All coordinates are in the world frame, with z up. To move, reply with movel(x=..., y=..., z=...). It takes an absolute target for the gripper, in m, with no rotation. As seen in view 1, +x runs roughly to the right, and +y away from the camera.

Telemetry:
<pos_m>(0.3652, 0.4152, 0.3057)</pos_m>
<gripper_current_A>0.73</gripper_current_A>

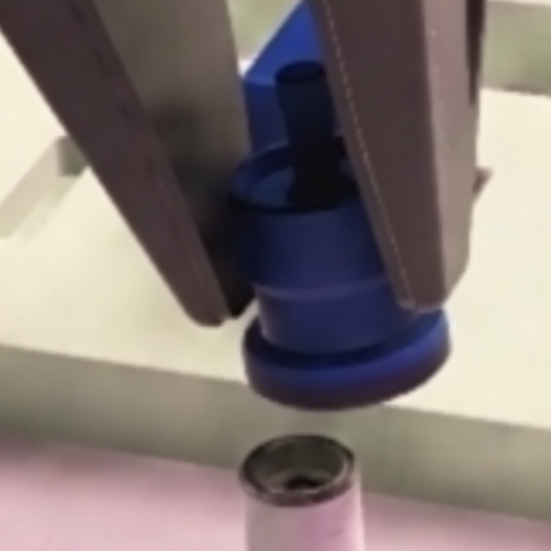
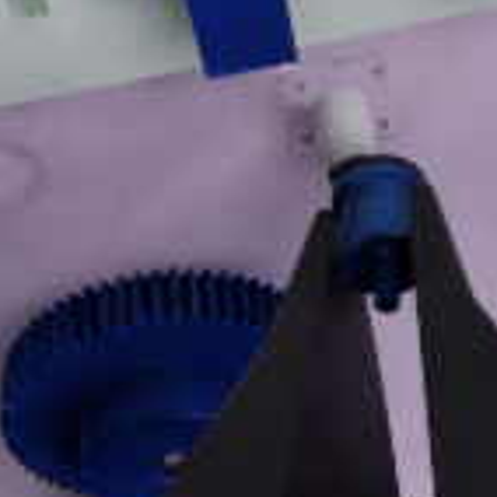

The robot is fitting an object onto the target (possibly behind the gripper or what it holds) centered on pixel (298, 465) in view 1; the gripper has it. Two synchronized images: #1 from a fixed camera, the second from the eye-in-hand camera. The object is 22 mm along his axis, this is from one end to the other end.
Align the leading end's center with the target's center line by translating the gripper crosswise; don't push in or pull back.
movel(x=0.3611, y=0.4132, z=0.3057)
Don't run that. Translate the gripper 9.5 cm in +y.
movel(x=0.3652, y=0.5102, z=0.3057)
